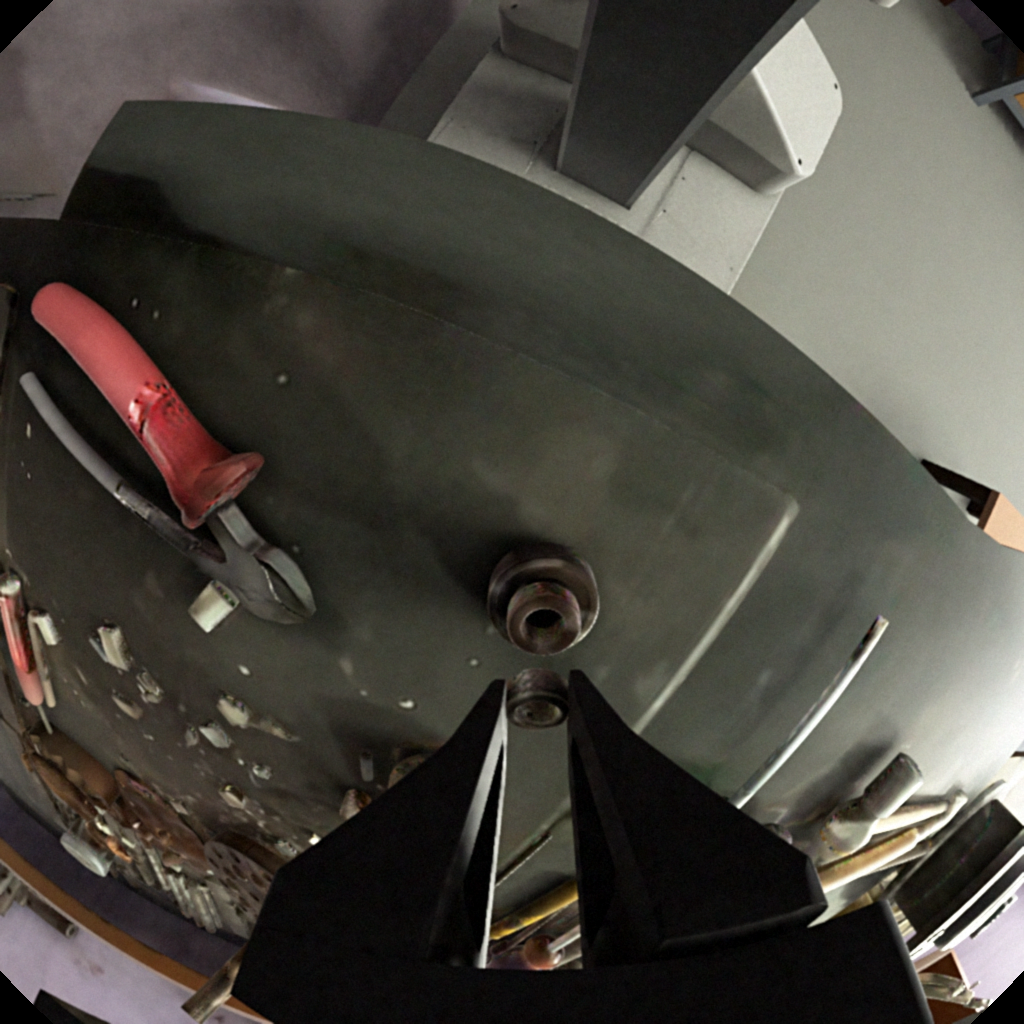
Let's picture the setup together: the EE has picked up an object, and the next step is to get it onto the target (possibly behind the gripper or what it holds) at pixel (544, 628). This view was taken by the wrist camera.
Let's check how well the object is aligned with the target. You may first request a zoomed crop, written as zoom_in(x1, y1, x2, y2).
zoom_in(440, 550, 640, 750)
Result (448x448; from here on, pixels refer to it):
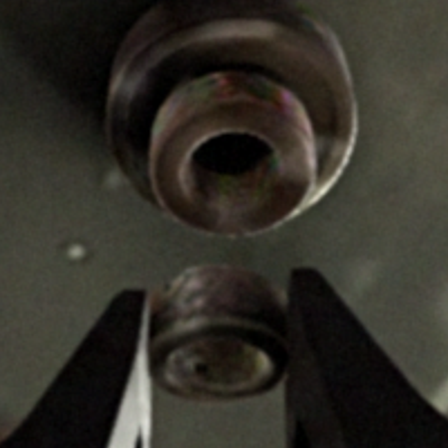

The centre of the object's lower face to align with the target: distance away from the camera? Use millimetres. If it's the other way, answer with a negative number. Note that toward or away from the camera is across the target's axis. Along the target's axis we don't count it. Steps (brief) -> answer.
Leading end at (217, 304), target at (233, 174)
Gap along the axis ≈ 9.4 mm
Pushed straight on, it lands at (216, 253)
Its miss has a component of 77.3 px farther from the camera
Scale that way ≈ 6.84 px/mm
Offset = 77.3 / 6.84 = 11.3 mm
Final answer: -11.3

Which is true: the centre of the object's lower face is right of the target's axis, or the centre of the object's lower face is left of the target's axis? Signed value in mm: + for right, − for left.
-2.5

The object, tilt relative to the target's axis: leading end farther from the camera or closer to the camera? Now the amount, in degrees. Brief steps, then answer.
If it were straight, the object would be seen about 41° from end-on
It's seen about 53° from end-on
Its back end leans 53 - 41 = 12° farther from the camera, so its leading end points closer to the camera
Final answer: 12° closer

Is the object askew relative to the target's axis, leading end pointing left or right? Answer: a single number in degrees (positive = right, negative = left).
1
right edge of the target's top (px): (317, 170)
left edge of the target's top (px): (149, 178)
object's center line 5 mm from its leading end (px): (217, 340)
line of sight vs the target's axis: 34°
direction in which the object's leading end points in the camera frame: [0.04, -0.53, 0.85]
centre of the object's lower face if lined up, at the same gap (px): (236, 224)
